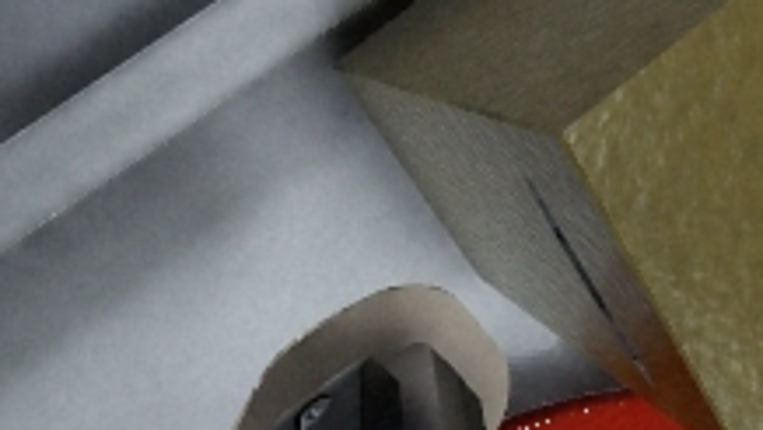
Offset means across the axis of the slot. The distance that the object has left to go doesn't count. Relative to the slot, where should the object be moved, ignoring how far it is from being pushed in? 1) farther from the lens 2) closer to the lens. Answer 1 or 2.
1
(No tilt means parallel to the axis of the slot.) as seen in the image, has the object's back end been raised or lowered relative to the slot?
it's been lowered.
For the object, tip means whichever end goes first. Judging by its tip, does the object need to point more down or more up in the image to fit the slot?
down
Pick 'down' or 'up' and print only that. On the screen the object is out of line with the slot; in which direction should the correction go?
down
